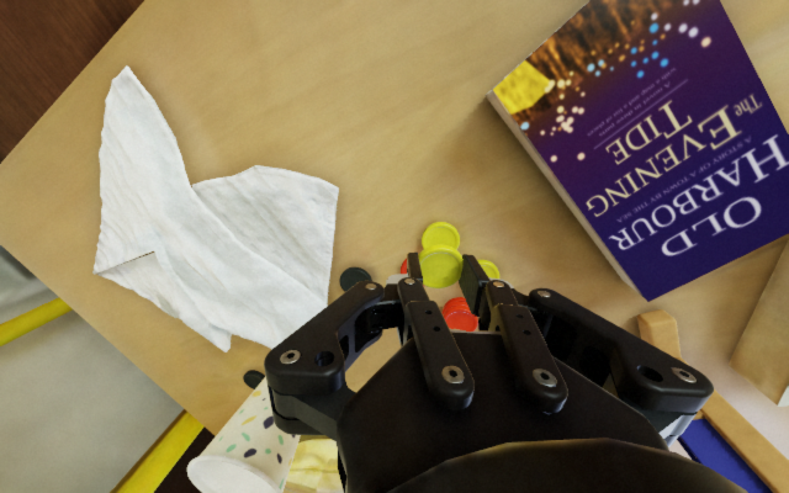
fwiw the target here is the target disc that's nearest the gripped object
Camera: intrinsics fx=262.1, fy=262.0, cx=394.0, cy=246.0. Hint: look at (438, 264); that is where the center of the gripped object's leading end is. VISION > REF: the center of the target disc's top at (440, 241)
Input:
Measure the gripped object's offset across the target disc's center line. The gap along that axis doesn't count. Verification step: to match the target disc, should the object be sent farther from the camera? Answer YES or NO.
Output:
YES
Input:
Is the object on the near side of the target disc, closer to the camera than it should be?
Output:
Yes
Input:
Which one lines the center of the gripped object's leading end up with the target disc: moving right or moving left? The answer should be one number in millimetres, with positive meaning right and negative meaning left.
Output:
+1.8
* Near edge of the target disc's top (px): (440, 223)
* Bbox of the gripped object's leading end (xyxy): [414, 243, 462, 283]
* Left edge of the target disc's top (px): (421, 242)
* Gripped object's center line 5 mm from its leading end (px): (439, 269)
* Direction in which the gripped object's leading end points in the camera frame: [0.02, -0.51, 0.86]
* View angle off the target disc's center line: 24°
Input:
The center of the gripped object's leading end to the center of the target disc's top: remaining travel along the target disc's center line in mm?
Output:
Can't tell exactly at this size: roughly 43 to 66 mm. A closer look would settle it.
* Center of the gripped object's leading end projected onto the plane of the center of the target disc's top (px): (438, 235)
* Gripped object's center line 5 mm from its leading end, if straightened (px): (438, 268)
